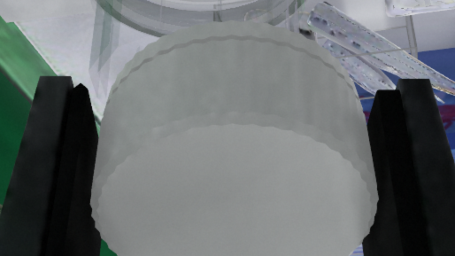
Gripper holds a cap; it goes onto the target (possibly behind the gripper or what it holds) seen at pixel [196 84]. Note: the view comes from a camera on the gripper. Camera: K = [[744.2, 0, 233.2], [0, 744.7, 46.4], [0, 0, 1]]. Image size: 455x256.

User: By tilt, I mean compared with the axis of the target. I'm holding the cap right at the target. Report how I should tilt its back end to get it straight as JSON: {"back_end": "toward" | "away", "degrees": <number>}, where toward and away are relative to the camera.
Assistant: {"back_end": "away", "degrees": 16}
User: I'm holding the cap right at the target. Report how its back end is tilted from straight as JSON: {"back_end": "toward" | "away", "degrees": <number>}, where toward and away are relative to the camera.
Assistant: {"back_end": "toward", "degrees": 16}
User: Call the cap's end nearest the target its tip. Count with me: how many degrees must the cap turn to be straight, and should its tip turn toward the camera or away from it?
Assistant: 16 degrees, toward the camera.
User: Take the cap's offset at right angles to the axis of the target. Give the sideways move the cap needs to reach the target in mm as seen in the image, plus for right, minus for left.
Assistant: -5.7 mm
